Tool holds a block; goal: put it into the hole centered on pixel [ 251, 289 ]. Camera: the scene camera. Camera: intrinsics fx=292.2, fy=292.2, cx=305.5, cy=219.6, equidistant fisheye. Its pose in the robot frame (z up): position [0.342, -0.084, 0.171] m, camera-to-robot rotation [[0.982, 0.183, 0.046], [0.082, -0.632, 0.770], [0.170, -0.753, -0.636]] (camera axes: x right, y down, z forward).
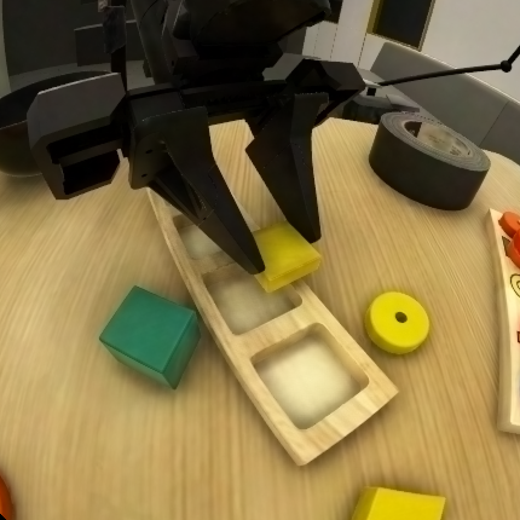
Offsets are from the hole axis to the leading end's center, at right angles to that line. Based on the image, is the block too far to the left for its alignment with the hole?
No
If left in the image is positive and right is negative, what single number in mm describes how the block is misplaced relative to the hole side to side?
-11.3 mm
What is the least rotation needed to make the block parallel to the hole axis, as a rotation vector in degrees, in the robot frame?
[1, -1, 0]
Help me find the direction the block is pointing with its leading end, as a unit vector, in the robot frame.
[-0.01, -0.01, -1.00]
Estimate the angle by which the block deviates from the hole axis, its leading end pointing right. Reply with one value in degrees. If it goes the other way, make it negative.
-1
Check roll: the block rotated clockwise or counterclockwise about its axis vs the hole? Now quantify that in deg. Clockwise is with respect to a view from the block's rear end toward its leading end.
2° counterclockwise
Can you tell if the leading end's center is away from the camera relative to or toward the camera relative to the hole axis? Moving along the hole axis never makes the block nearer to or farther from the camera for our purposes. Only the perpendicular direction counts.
Away
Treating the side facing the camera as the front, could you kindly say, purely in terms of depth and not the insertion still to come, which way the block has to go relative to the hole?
Toward the front
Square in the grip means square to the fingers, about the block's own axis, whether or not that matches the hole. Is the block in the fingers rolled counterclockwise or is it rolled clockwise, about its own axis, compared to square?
Clockwise
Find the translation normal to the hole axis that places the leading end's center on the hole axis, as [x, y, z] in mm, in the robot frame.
[-9.7, -17.2, 0.0]
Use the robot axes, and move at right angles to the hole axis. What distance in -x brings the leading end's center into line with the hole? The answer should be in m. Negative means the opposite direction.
0.0097
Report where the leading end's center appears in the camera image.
(276, 260)
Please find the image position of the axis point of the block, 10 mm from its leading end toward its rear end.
(278, 247)
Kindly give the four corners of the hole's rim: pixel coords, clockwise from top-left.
(199, 275), (265, 250), (306, 302), (234, 337)
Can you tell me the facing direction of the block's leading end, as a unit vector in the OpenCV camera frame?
[-0.18, 0.76, 0.63]
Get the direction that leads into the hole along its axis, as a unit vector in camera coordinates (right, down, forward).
[-0.17, 0.75, 0.64]
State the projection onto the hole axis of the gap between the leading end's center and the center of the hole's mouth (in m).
0.0058
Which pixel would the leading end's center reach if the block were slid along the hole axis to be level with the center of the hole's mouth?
(275, 267)
